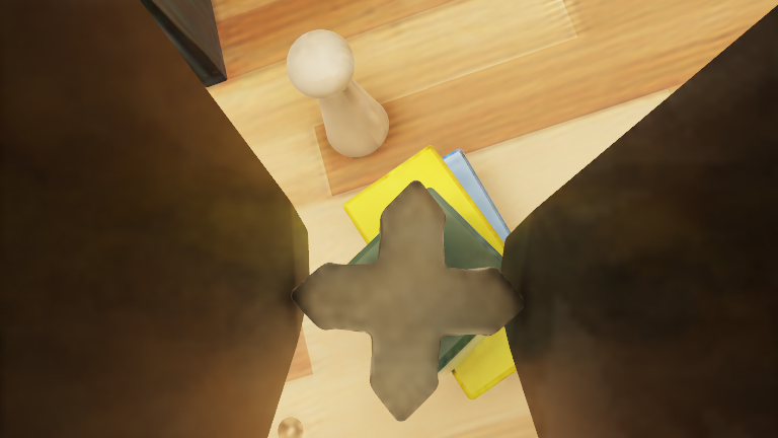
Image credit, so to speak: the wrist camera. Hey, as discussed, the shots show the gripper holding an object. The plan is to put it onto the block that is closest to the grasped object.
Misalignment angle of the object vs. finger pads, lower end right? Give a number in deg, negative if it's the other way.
-1
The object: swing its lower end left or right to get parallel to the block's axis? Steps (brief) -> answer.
Lower end at (401, 294)
20 mm back along its center line: (406, 297)
If it were straight, that would be at (381, 279)
The difference has a component of 24.8 px right
At about 6.64 px/mm, that's 24.8 / 6.64 = 3.7 mm
Its tail end leans asin(3.7 / 20) = 11° that way, so its lower end points left
Final answer: Right
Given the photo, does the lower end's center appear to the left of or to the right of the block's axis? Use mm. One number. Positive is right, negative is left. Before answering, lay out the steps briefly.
Lower end at (401, 294), block at (425, 281)
Gap along the axis ≈ 12.6 mm
Pushed straight on, it lands at (410, 301)
Its miss has a component of 15.2 px left
Scale that way ≈ 4.95 px/mm
Offset = 15.2 / 4.95 = 3.1 mm
Final answer: -3.1
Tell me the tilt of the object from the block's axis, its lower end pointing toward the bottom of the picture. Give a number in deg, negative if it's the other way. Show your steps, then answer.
Lower end at (401, 294)
20 mm back along its center line: (406, 297)
If it were straight, that would be at (381, 279)
The difference has a component of 18.5 px toward the bottom of the picture
At about 6.73 px/mm, that's 18.5 / 6.73 = 2.7 mm
Its tail end leans asin(2.7 / 20) = 8° that way, so its lower end points toward the top of the picture
Final answer: -8
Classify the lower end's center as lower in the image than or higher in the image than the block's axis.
Lower
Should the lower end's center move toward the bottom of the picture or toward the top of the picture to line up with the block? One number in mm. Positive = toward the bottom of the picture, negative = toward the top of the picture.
-4.0
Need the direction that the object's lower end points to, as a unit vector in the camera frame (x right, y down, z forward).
[-0.02, 0.10, 0.99]
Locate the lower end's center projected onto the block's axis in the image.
(418, 271)
